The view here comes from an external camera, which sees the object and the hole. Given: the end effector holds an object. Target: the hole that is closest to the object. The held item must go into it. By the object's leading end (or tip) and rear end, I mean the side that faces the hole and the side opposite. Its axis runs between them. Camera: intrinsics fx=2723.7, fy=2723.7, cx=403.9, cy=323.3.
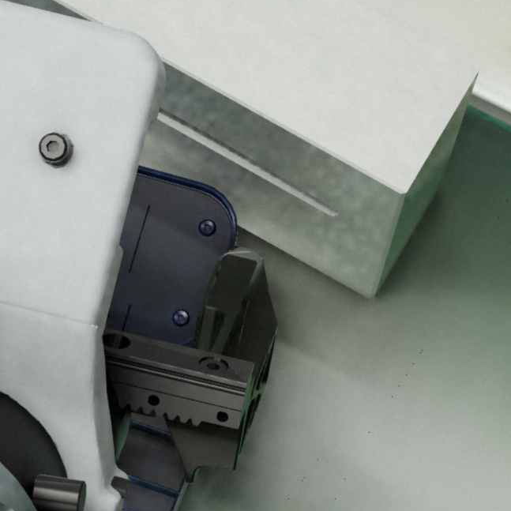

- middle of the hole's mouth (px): (199, 135)
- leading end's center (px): (102, 155)
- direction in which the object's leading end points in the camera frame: [0.25, -0.94, 0.23]
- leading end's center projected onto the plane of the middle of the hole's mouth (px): (120, 127)
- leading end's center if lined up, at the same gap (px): (181, 165)
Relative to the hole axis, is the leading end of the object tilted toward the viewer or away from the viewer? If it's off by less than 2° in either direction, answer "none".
none
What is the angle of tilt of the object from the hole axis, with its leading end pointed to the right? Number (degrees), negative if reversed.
-15.1
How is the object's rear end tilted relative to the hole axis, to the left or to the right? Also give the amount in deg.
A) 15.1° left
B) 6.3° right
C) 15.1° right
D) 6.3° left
C
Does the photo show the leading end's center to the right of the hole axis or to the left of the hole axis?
left
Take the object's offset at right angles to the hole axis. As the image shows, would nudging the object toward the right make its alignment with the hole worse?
No
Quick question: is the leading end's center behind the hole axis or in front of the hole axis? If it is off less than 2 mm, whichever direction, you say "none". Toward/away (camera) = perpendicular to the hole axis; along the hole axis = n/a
behind
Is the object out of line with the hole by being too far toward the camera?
No
